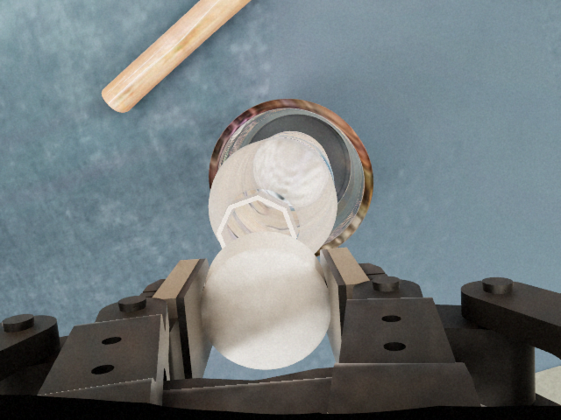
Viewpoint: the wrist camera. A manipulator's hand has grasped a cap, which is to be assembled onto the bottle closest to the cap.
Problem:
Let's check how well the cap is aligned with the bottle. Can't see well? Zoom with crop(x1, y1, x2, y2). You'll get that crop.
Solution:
crop(150, 160, 360, 370)
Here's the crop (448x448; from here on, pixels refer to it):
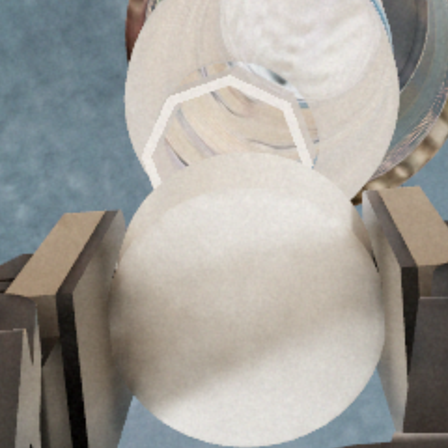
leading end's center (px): (247, 274)
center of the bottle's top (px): (226, 160)
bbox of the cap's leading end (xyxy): [118, 152, 374, 390]
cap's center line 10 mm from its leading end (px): (246, 309)
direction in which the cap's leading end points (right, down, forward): [-0.02, -0.25, 0.97]

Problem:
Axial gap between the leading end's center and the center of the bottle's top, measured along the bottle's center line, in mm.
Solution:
Can't tell exactly when looking along the axis: probably 18 to 36 mm. A side view would help.
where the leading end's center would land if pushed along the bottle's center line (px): (268, 207)
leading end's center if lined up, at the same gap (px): (195, 217)

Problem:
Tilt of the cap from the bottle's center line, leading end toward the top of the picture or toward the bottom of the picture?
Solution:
up

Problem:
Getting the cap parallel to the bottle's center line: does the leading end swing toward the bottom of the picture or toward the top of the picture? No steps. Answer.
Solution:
down

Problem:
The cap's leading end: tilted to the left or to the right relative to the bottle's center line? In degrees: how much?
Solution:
left, 5°

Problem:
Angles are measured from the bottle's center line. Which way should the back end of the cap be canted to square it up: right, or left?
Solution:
It should be canted left.

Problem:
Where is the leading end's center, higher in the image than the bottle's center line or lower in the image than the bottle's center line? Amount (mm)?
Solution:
lower, 6.9 mm
